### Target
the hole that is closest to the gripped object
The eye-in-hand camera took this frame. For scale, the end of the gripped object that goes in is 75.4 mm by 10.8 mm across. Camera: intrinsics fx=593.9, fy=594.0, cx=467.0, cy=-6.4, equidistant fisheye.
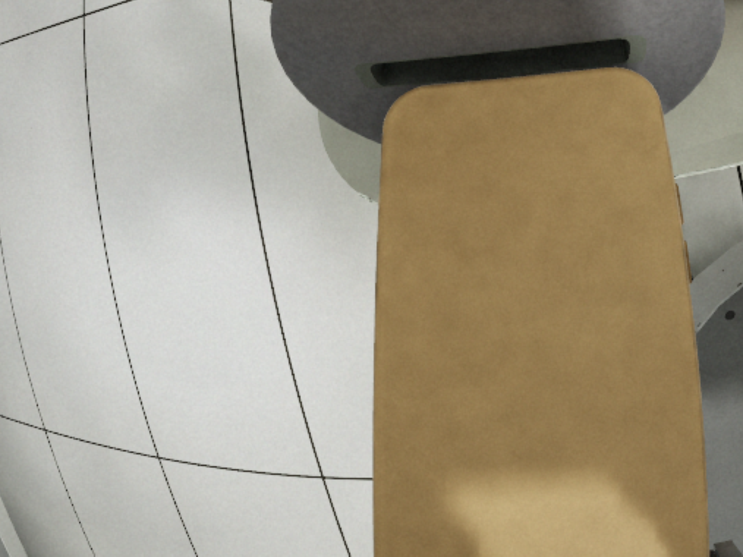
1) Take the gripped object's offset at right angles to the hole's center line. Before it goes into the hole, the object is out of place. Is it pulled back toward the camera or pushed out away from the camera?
Pulled back

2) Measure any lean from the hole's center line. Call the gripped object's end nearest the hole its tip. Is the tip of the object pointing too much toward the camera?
Yes

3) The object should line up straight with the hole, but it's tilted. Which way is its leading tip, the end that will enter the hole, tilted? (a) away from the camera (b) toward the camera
b

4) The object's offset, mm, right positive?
5.6 mm

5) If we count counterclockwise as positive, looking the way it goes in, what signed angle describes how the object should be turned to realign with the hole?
2°

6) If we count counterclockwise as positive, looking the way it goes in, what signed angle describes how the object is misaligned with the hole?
-2°
